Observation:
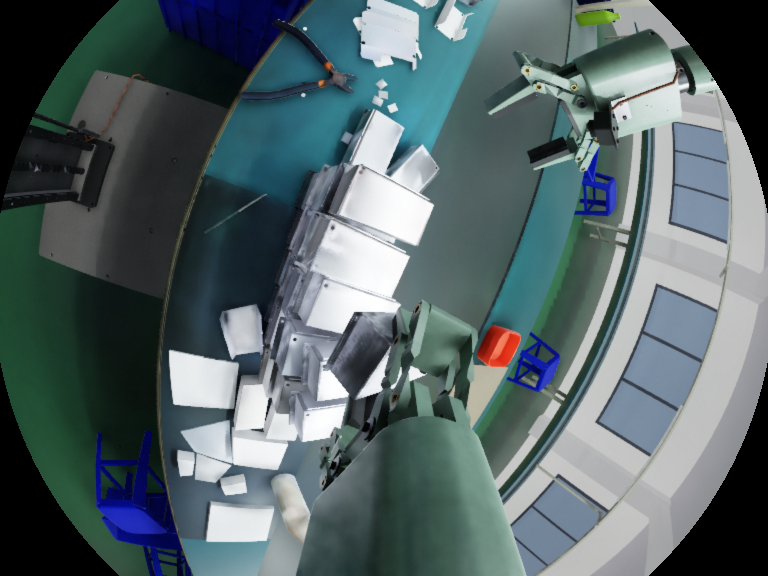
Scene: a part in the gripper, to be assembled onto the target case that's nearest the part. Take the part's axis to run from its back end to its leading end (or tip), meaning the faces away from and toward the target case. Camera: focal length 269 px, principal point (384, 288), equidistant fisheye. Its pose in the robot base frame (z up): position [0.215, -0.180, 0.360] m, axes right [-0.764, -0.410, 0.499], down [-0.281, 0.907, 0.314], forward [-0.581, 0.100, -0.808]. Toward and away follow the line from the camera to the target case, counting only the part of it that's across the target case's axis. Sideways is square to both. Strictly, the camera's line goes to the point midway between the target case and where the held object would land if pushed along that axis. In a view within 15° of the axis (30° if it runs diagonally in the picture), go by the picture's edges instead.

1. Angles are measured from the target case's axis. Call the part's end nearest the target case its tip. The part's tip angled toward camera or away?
toward
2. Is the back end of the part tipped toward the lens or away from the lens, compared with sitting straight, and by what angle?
Away from the lens, 22°
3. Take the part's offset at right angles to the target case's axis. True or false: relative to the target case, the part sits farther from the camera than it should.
False
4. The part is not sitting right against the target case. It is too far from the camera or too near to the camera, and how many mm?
Too near to the camera, by 10 mm.
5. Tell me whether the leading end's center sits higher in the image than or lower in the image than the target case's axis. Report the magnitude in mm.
Higher, 3 mm
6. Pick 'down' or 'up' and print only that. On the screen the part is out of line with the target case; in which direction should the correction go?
down
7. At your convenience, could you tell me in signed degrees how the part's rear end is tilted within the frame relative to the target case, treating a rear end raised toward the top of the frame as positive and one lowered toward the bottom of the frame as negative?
-2°
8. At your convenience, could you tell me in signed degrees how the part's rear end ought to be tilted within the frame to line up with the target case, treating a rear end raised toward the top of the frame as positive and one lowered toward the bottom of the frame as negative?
+2°
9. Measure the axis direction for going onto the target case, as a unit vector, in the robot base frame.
[0.00, 0.00, -1.00]
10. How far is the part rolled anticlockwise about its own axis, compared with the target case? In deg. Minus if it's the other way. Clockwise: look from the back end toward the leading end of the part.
4
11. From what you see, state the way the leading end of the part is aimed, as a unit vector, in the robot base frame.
[0.32, -0.18, -0.93]
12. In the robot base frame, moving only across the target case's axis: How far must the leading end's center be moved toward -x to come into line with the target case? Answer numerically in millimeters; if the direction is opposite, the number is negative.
8
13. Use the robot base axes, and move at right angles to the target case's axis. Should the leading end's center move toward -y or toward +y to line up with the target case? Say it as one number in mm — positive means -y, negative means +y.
-6
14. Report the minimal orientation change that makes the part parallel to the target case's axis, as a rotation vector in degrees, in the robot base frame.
[11, 19, 0]
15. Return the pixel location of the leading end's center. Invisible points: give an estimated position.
(386, 338)
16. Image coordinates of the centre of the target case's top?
(356, 314)
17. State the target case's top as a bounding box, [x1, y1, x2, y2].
[306, 280, 400, 338]
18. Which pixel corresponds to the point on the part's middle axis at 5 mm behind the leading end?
(390, 342)
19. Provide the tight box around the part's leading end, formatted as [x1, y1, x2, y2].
[322, 311, 433, 370]
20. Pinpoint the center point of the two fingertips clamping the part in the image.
(386, 352)
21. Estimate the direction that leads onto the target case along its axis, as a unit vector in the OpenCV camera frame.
[-0.50, -0.31, 0.81]
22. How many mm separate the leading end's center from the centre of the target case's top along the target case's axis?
68 mm
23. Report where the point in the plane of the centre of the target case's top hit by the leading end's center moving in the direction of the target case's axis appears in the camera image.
(352, 307)
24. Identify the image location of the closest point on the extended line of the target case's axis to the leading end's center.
(390, 346)
